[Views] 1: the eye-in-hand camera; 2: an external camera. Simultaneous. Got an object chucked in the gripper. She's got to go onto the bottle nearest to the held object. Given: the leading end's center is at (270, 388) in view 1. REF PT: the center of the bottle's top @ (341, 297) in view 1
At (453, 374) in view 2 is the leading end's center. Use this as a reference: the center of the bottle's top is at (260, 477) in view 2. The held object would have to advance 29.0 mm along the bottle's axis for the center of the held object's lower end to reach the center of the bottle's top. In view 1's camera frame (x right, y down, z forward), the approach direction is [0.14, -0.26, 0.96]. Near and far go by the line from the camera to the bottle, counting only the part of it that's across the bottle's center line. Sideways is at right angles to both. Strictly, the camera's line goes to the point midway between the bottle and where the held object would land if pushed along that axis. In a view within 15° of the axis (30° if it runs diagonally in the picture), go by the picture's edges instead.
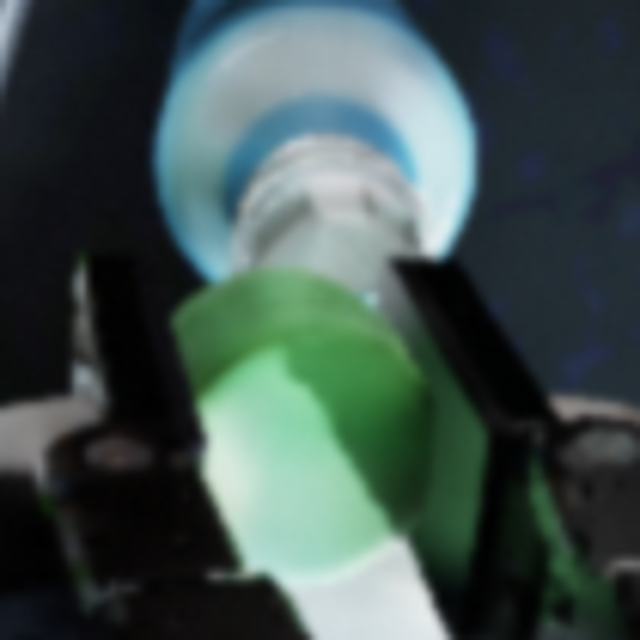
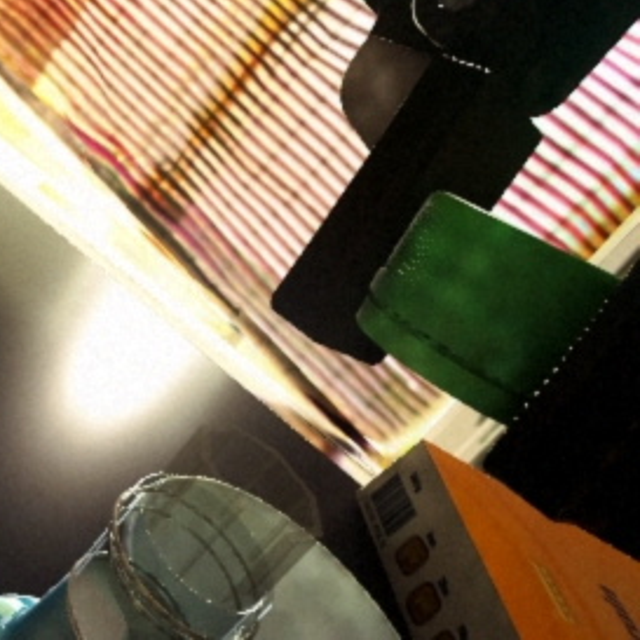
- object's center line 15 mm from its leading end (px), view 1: (299, 449)
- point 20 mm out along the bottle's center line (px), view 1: (352, 355)
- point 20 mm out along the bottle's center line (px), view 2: (352, 375)
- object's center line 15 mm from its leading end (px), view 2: (524, 267)
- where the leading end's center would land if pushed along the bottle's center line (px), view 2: (303, 531)
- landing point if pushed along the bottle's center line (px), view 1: (266, 300)
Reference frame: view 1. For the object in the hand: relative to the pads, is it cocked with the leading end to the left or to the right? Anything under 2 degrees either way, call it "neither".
neither
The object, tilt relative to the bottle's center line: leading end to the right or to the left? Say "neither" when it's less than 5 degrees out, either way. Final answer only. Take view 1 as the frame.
left
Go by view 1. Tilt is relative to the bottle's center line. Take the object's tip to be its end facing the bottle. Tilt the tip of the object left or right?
Right
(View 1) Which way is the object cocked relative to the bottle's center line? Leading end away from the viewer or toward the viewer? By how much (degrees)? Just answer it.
toward, 2 degrees
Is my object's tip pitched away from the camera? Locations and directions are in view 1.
No.
